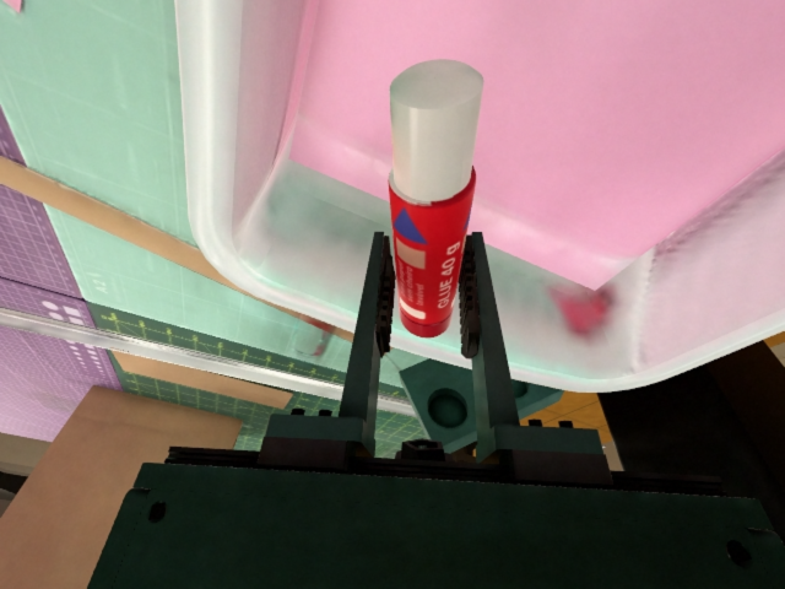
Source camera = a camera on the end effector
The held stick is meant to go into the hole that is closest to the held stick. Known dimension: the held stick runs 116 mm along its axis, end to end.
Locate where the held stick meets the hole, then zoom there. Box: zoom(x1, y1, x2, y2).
zoom(170, 100, 620, 550)
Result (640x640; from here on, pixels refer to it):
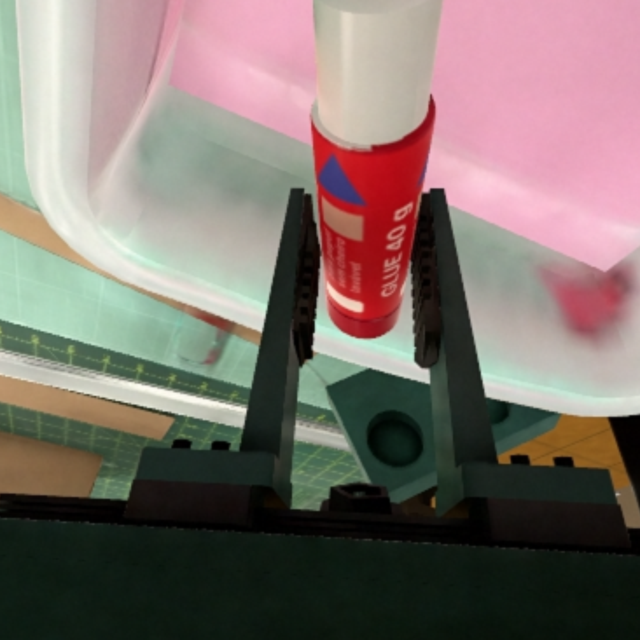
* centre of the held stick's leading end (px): (363, 305)
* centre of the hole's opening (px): (394, 437)
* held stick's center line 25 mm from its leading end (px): (361, 268)
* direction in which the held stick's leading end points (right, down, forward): [0.11, 0.55, 0.83]
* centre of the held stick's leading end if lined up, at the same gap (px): (391, 315)
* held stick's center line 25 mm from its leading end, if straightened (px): (358, 259)
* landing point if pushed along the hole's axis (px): (374, 428)
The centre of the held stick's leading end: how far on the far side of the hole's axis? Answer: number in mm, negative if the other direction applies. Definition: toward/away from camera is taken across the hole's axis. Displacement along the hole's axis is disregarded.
5.1
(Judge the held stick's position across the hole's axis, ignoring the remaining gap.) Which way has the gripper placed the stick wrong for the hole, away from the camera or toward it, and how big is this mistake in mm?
Away from the camera, 5.1 mm.
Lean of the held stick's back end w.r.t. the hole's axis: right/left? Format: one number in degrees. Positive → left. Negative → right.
-1
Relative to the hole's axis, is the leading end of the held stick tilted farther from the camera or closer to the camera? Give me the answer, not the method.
farther
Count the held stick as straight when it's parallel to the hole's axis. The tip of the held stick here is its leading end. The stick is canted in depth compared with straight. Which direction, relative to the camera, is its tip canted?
Away from the camera
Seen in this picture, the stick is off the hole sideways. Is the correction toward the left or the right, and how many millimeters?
Toward the right, 10.0 mm
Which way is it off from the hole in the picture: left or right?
Left
